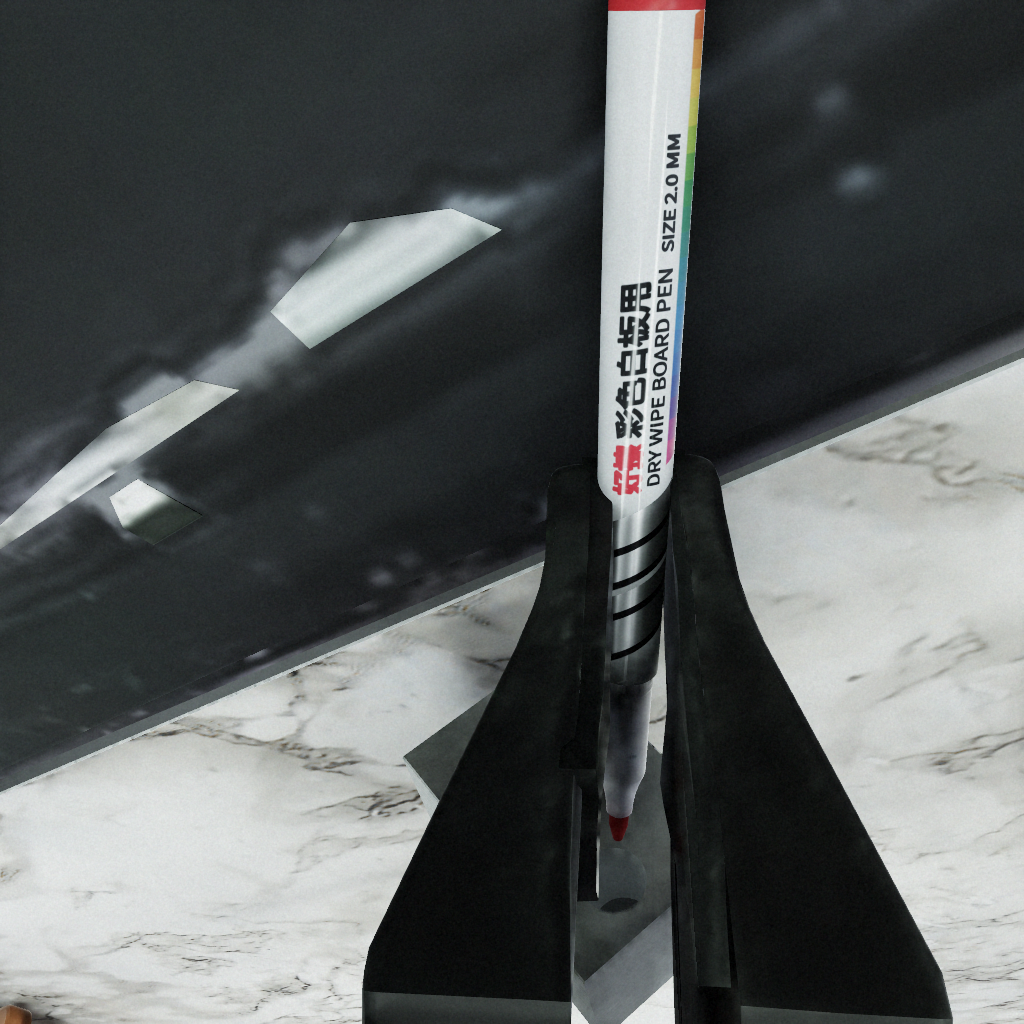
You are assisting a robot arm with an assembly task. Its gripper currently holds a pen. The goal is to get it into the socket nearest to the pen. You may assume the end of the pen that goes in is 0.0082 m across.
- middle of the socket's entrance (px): (613, 879)
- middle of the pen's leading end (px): (617, 839)
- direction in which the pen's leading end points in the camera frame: [0.01, 0.89, 0.45]
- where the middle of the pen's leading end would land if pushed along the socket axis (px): (625, 878)
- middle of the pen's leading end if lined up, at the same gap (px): (604, 840)
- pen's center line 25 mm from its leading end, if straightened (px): (602, 764)
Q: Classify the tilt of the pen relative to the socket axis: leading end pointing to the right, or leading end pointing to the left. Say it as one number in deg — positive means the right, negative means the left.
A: -11
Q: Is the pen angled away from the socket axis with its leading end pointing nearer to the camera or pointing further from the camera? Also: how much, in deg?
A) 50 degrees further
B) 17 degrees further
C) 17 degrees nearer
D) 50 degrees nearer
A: C
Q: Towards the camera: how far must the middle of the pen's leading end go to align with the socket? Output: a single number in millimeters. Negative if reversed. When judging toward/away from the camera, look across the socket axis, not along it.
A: -0.3
